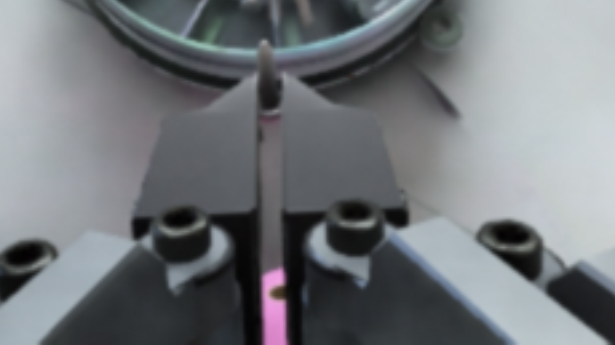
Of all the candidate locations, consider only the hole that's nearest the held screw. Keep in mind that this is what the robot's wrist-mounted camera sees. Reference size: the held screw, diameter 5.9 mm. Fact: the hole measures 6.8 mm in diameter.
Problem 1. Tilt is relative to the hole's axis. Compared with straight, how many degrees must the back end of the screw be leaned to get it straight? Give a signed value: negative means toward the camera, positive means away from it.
+13°
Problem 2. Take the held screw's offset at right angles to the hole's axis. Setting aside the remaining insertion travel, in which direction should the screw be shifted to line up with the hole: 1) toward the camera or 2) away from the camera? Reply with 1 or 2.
2
